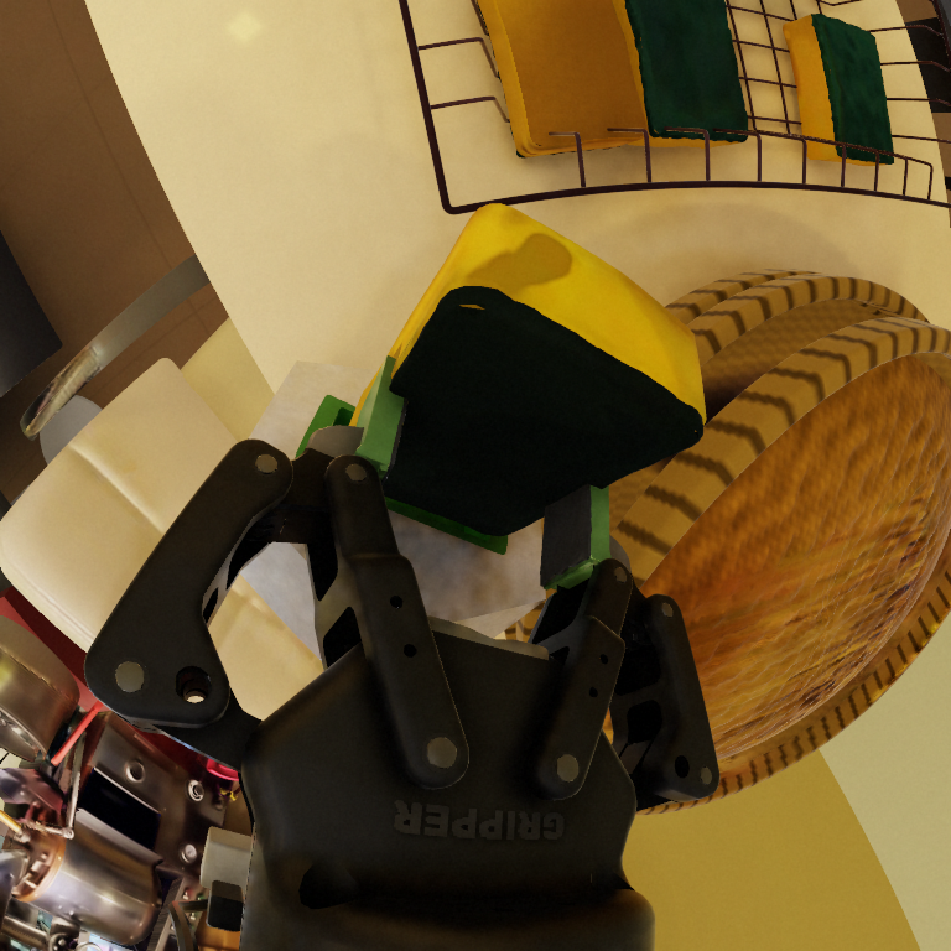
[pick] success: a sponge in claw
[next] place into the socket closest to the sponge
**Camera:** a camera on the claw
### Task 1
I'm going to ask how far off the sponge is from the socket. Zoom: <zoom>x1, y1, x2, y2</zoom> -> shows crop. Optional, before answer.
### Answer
<zoom>230, 210, 730, 710</zoom>
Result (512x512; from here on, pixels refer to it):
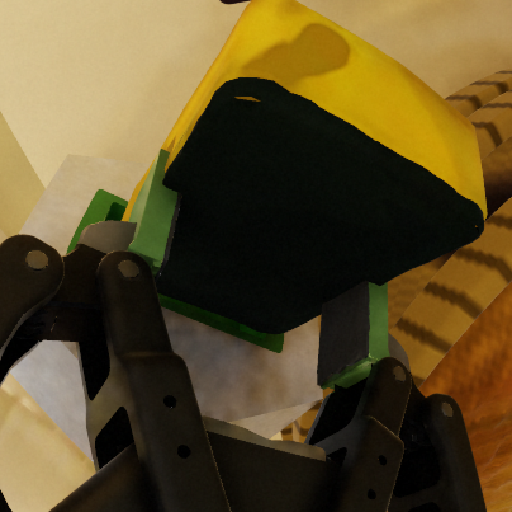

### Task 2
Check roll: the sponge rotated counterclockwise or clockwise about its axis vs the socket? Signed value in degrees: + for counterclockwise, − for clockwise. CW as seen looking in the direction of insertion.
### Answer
2

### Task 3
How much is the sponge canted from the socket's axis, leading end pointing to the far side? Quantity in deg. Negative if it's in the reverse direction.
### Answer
20

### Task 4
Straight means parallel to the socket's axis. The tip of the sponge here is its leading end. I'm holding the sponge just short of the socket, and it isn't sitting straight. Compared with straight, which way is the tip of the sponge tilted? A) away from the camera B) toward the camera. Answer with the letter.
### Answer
A

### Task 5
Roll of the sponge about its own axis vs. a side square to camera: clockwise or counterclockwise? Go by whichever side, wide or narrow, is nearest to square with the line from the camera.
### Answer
counterclockwise
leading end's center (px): (203,266)
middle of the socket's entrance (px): (186,268)
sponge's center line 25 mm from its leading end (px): (230,240)
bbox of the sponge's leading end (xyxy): [121, 199, 282, 330]
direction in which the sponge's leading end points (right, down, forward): [-0.46, 0.34, 0.82]
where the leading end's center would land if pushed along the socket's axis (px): (196,275)
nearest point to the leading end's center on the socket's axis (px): (193,258)
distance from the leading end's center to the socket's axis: 5 mm
